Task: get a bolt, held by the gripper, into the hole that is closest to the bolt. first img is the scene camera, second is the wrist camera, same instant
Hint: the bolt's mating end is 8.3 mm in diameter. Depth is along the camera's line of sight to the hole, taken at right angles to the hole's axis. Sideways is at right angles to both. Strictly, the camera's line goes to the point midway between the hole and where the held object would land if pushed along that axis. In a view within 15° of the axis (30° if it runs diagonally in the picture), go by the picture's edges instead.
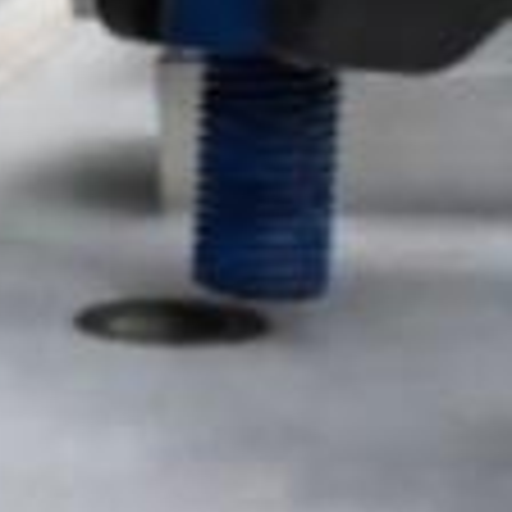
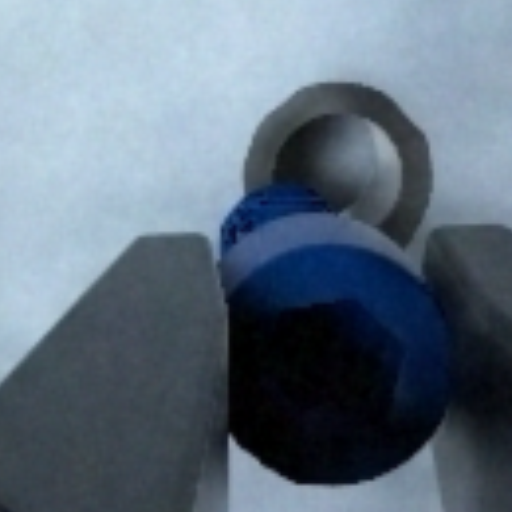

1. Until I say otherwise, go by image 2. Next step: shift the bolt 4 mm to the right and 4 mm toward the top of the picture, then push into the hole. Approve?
No. Tilt the bolt's back end 3° to the right and 2° toward the top of the picture, pivoting on its leading end. Then make that move, and guide it straight in.
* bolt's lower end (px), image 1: (257,285)
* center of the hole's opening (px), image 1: (169,321)
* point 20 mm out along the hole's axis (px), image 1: (158,95)
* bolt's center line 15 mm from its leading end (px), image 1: (266,107)
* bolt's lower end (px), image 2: (281,244)
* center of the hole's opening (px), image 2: (338,178)
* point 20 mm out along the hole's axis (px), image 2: (397,231)
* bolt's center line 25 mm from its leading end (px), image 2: (325,349)
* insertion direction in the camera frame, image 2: [-0.03, -0.08, 1.00]
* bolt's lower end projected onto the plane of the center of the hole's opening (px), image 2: (273,233)
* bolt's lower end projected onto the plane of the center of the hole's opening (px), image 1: (259,330)

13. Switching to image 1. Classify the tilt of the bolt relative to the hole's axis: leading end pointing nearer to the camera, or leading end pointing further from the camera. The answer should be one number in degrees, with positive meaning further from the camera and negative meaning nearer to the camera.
1

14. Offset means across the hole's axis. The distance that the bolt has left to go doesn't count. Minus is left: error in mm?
6 mm

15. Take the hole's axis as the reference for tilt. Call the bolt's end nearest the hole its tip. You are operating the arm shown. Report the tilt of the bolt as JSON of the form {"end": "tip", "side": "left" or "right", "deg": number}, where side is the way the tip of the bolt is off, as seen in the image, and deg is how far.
{"end": "tip", "side": "left", "deg": 3}
